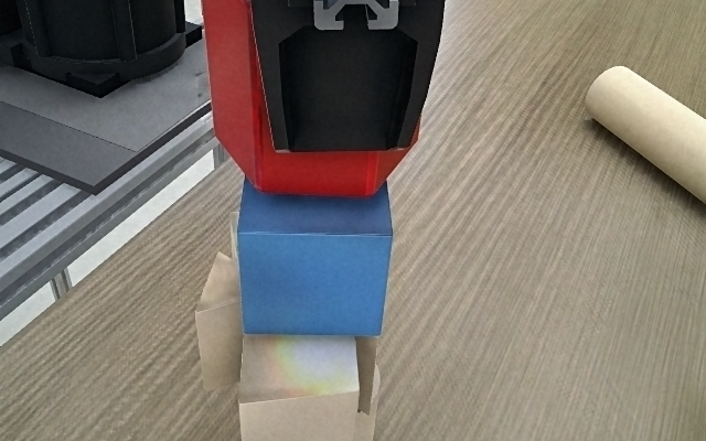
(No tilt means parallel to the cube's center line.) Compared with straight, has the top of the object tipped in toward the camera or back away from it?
It has tipped 3.3 degrees in toward the camera.

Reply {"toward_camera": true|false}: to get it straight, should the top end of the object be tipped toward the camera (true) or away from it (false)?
{"toward_camera": false}

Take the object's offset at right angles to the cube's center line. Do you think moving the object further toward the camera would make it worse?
No
